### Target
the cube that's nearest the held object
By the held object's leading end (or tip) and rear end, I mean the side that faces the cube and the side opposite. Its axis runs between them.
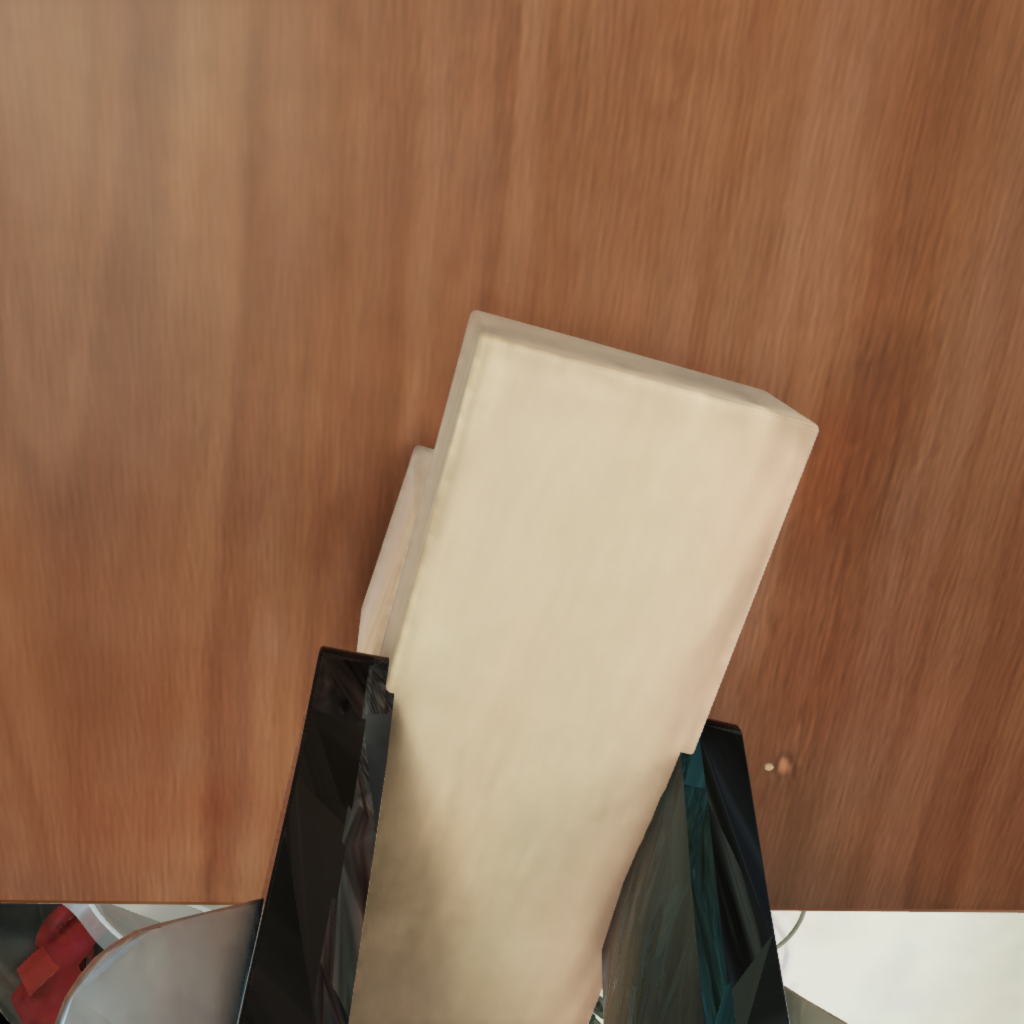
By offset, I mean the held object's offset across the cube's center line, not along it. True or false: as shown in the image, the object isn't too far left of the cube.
False
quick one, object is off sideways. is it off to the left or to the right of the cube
to the left
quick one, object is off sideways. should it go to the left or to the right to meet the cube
to the right
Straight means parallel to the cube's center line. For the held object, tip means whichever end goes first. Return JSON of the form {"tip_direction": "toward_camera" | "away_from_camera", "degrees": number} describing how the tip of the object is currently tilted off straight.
{"tip_direction": "away_from_camera", "degrees": 3}
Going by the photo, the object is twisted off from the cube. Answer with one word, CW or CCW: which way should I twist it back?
CW
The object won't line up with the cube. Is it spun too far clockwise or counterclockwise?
It's spun 3° too far counterclockwise.
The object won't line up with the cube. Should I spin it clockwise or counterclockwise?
Spin it 3° clockwise.
